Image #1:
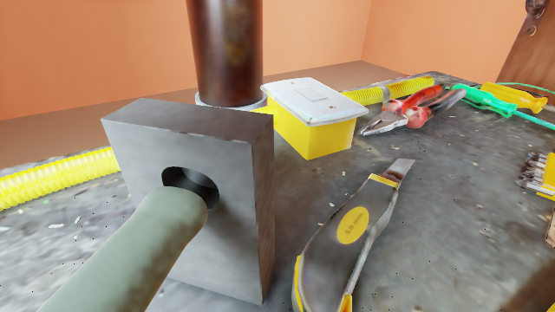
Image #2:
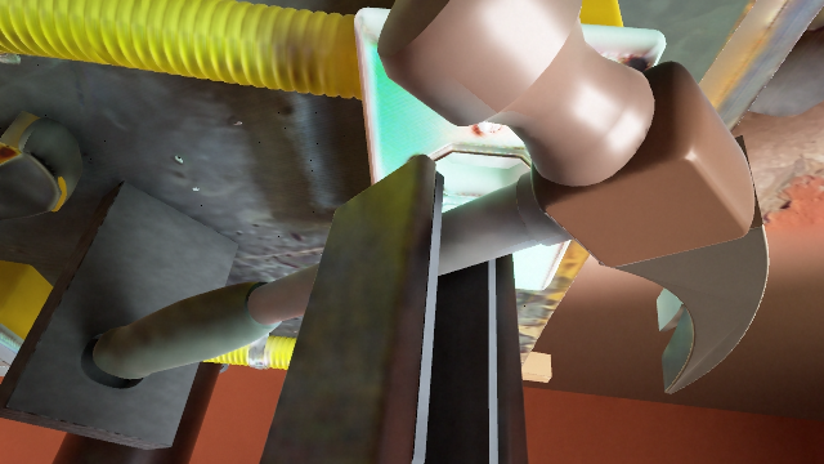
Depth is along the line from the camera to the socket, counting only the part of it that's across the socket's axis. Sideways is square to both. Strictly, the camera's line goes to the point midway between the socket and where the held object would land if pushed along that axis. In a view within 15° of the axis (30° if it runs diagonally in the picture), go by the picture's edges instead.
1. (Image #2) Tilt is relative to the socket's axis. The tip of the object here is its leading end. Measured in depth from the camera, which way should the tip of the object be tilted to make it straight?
Toward the camera

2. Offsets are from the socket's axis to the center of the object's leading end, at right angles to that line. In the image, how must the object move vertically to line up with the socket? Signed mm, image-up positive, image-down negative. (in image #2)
-1.5 mm
